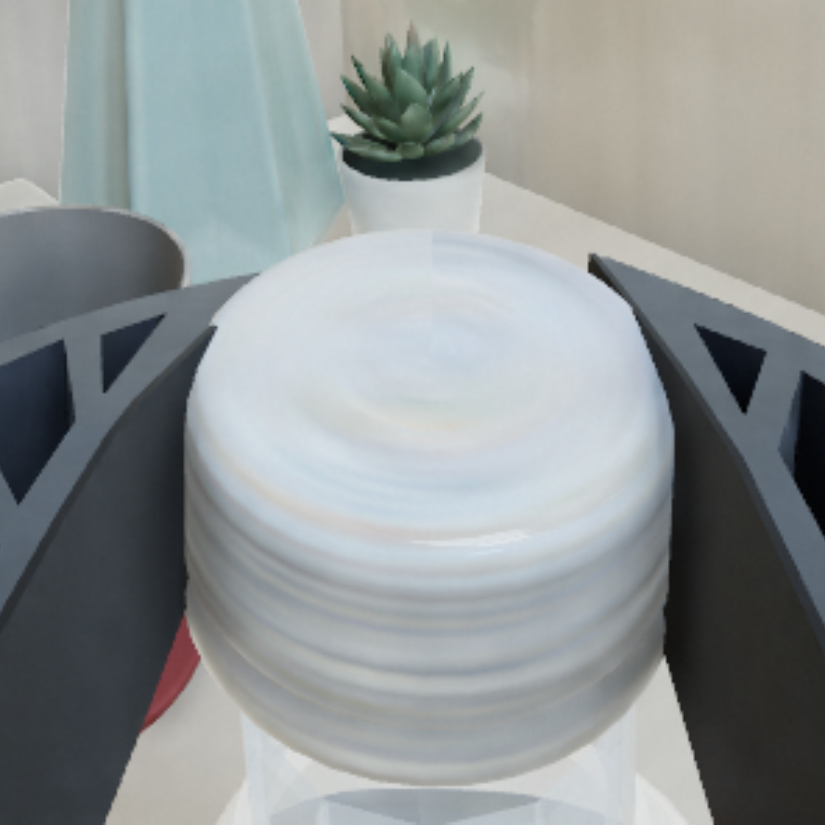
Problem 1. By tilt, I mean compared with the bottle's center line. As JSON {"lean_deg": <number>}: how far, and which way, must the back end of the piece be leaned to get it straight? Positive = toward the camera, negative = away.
{"lean_deg": -5}
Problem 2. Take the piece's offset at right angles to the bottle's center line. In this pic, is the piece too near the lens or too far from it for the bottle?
Too near
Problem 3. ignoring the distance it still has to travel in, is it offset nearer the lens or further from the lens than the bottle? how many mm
nearer the lens, 2 mm
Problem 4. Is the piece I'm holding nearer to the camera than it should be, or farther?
It's nearer than it should be.
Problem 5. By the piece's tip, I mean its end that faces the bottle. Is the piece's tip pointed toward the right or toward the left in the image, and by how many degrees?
Toward the left, 3°
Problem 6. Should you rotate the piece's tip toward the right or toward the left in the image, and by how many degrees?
Toward the right, 3°
